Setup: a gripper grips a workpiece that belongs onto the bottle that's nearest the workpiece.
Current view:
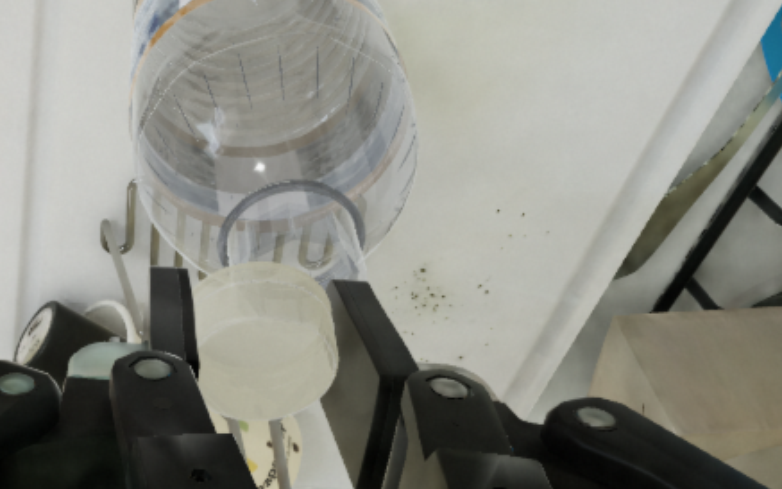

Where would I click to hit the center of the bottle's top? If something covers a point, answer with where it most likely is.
[298, 280]

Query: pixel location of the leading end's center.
[254, 320]

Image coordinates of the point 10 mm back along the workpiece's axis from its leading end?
[259, 359]

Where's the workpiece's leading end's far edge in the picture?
[264, 372]

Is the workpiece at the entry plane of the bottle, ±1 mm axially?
No

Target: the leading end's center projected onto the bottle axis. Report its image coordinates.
[302, 305]

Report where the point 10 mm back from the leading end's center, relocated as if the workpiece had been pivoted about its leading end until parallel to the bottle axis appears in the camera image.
[259, 359]

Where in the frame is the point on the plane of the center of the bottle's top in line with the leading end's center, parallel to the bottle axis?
[251, 295]

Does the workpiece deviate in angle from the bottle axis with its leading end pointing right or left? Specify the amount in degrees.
0.4° right

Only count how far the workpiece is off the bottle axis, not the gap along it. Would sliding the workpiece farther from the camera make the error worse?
Yes

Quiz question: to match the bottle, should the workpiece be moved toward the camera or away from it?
Toward it

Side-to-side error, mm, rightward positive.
-8.9 mm

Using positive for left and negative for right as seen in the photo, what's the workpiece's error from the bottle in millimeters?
+8.9 mm
